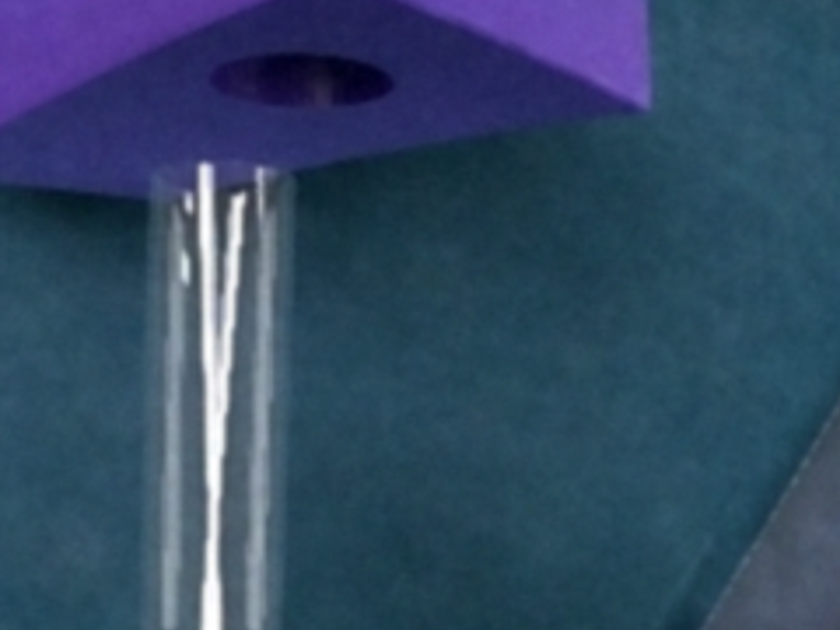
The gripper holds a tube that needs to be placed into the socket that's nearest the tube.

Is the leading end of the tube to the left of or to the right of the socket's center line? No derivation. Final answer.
Left

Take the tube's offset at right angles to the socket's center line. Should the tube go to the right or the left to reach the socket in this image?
The right

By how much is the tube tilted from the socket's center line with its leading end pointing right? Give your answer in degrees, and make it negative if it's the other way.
0.2

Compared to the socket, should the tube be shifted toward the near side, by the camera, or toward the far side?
Toward the near side, 3 mm.
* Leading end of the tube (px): (223, 177)
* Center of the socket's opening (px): (301, 82)
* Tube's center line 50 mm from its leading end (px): (212, 535)
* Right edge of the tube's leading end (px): (295, 179)
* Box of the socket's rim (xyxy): [208, 53, 394, 107]
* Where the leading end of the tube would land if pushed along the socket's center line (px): (225, 86)
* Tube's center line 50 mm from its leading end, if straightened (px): (214, 534)
